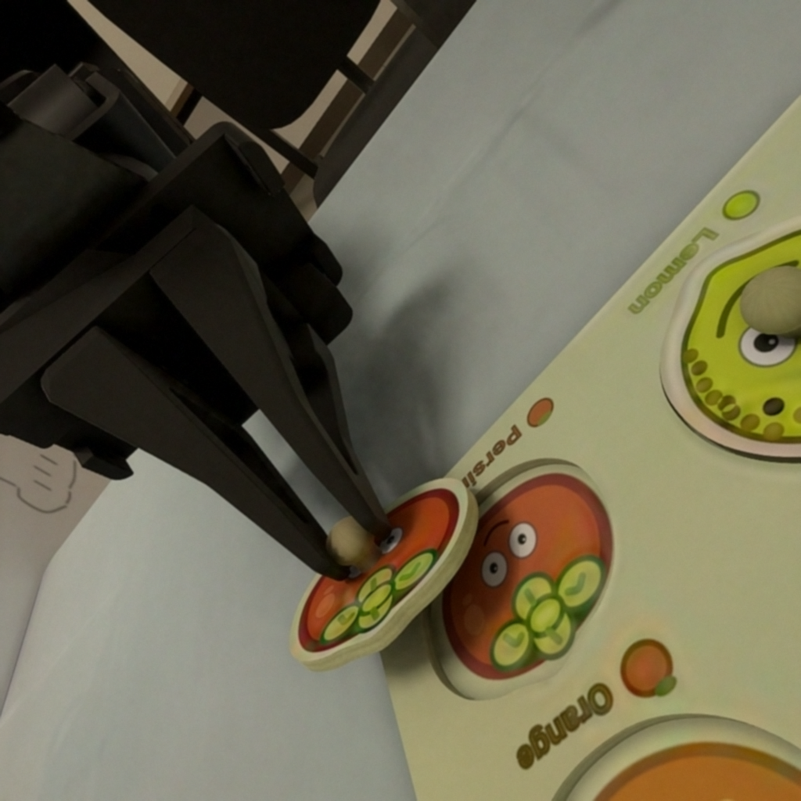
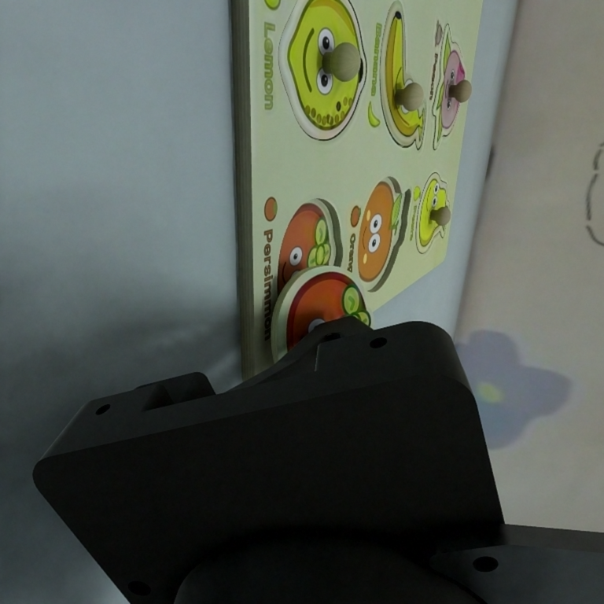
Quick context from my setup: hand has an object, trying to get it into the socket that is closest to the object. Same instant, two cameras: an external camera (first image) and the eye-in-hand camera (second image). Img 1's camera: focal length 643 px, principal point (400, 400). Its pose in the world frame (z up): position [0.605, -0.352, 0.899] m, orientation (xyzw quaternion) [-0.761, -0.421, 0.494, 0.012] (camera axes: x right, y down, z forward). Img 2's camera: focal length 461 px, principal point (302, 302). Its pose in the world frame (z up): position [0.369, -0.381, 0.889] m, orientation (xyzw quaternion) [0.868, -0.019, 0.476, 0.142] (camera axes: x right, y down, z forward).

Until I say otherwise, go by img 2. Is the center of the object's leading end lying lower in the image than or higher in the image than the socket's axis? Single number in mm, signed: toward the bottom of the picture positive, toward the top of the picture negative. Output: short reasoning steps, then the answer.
Leading end at (322, 333), socket at (311, 267)
Gap along the axis ≈ 13.5 mm
Pushed straight in, it lands at (293, 324)
Its miss has a component of 59.7 px toward the bottom of the picture
Scale that way ≈ 2.5 px/mm
Offset = 59.7 / 2.5 = 23.9 mm
=> +23.9

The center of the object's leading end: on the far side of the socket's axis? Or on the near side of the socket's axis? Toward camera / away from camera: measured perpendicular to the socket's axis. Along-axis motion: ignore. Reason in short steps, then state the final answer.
Img 2: leading end at (322, 333), socket at (311, 267)
Img 1: leading end at (387, 573), socket at (505, 571)
Let g be the gap along the axis, d the offset away from img 2's camera, and s the offset downward in img 2
s ≈ 23.9 mm
In img 2 it looks 9.8 mm out along the axis: 0.86 g + 0.5 d - 0.04 s = 9.8
In img 1 it looks 11.7 mm across the axis (down is positive): 0.83 d + 0.56 s = 11.7
Solving: g = 13.7 mm, d = -2.0 mm
=> near side

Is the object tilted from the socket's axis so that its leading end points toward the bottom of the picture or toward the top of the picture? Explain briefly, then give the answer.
Leading end at (322, 333)
10 mm back along its center line: (339, 338)
If it were straight, that would be at (345, 340)
The difference has a component of 0.9 px toward the top of the picture
At about 2.7 px/mm, that's 0.9 / 2.7 = 0.3 mm
Its rear end leans asin(0.3 / 10) = 2° that way, so its leading end points toward the bottom of the picture
=> down

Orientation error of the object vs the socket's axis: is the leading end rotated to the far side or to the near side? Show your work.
Leading end at (322, 333)
10 mm back along its center line: (339, 338)
If it were straight, that would be at (345, 340)
The difference has a component of 4.3 px to the near side
At about 1.13 px/mm, that's 4.3 / 1.13 = 3.8 mm
Its rear end leans asin(3.8 / 10) = 22° that way, so its leading end points to the far side
=> far side
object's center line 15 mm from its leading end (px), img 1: (343, 530)
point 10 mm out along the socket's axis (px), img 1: (474, 556)
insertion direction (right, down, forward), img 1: [0.74, 0.43, 0.51]
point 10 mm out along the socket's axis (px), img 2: (333, 272)
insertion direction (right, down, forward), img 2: [-0.83, -0.23, 0.51]
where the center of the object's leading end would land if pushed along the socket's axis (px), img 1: (429, 590)

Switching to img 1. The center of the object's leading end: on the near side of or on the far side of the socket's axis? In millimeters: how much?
far side, 21.5 mm

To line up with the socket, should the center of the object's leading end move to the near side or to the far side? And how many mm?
near side, 21.5 mm

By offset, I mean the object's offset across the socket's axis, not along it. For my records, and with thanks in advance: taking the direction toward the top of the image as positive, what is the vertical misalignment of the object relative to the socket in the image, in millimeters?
-10.6 mm

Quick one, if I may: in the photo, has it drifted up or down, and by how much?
Down, 10.6 mm
